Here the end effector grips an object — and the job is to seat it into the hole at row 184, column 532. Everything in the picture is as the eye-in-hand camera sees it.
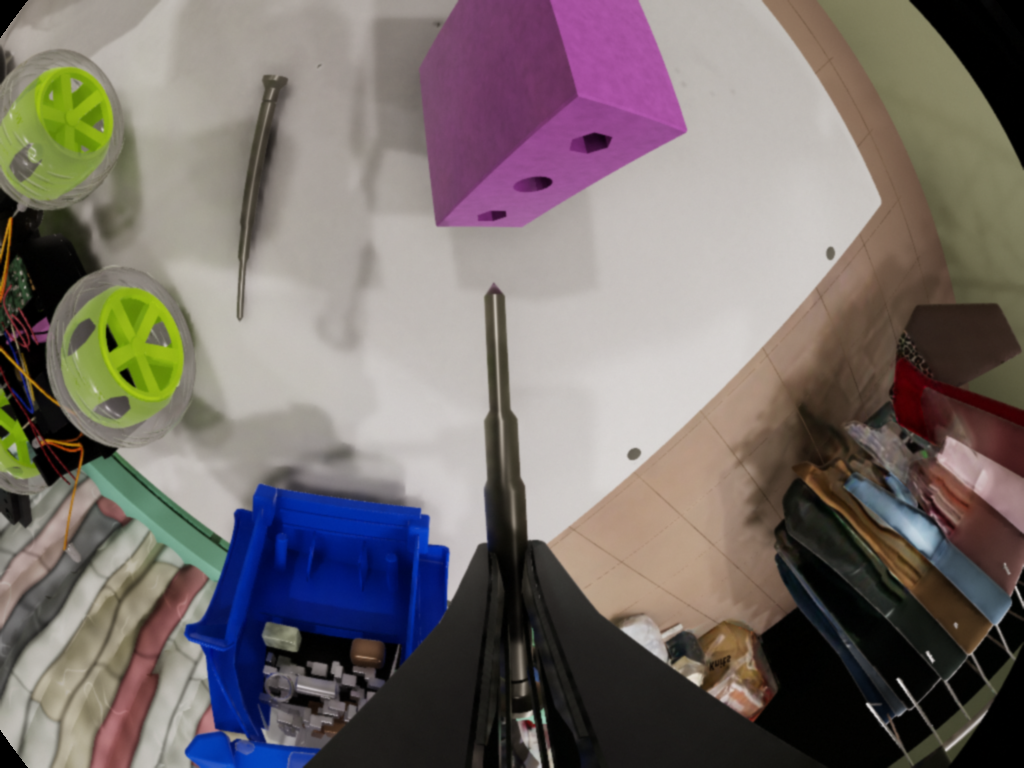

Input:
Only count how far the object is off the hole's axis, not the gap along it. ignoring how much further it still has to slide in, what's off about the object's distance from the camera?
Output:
it's too far
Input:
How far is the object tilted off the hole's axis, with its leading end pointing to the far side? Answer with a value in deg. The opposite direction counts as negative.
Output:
4
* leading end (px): (493,282)
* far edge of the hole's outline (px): (532,191)
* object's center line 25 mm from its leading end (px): (499,398)
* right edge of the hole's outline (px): (552,182)
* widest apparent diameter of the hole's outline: 39 px
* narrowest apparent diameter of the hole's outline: 15 px
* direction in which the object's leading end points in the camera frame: [-0.05, -1.00, -0.01]
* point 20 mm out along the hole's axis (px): (547,271)
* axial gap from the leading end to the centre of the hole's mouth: 20.2 mm
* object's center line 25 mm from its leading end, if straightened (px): (510,397)
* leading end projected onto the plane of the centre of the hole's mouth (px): (480,196)
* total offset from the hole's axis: 11.9 mm
